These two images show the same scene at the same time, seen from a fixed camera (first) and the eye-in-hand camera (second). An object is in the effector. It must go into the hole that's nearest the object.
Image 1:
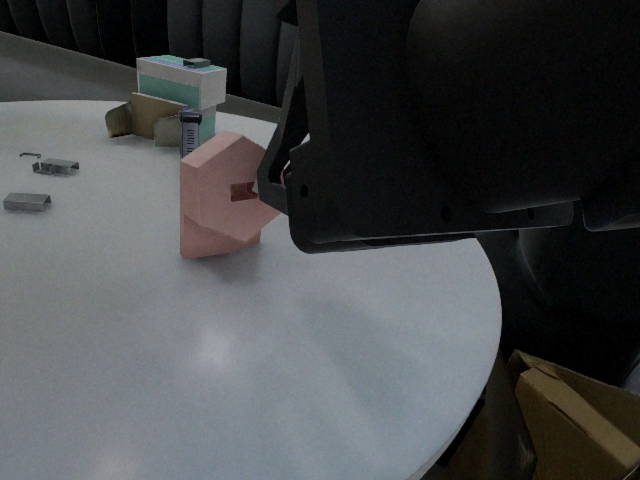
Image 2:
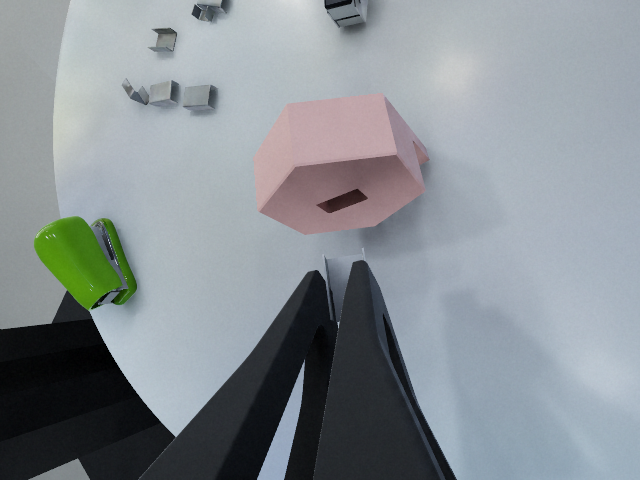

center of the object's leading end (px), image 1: (264, 189)
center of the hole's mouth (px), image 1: (244, 191)
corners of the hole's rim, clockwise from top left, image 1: (230, 184), (257, 181), (257, 198), (230, 202)
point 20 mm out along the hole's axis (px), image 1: (264, 200)
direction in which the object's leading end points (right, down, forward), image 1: [-0.60, -0.33, 0.73]
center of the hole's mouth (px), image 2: (342, 201)
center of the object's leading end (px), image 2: (343, 254)
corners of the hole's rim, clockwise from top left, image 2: (315, 205), (357, 188), (369, 198), (329, 213)
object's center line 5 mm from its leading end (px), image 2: (346, 269)
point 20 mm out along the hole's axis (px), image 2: (352, 257)
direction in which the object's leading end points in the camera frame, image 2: [-0.12, -0.93, 0.35]
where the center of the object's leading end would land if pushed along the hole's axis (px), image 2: (334, 195)
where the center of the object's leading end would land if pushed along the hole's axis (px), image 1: (244, 180)
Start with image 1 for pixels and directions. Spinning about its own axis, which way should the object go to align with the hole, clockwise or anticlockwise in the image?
It should go anticlockwise.
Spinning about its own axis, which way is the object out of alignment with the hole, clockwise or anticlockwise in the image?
It's out clockwise.
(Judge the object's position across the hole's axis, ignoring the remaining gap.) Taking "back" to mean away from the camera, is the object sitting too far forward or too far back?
too far forward
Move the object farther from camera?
Yes
